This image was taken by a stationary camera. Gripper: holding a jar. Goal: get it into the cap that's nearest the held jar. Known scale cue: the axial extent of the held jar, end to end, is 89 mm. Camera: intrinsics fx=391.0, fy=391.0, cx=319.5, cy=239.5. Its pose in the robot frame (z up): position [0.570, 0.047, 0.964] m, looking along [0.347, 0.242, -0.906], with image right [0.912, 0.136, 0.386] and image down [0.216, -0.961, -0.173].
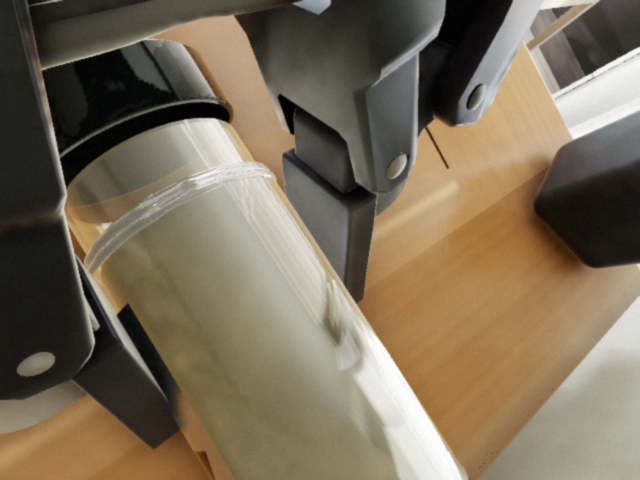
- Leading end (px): (157, 176)
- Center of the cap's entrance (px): (143, 158)
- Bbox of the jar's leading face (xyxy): [60, 117, 235, 226]
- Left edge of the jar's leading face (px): (69, 221)
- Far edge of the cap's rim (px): (156, 180)
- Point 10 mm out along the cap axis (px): (167, 198)
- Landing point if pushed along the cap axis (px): (146, 158)
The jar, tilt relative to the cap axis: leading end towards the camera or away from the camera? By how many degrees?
Away, 8 deg
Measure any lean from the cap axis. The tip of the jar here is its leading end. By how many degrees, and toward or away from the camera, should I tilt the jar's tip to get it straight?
8 degrees, toward the camera.
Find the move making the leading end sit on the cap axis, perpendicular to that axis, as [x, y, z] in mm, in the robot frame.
[-0.6, -0.5, 0.5]
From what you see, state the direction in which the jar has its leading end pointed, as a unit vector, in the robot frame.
[-0.66, 0.74, -0.12]
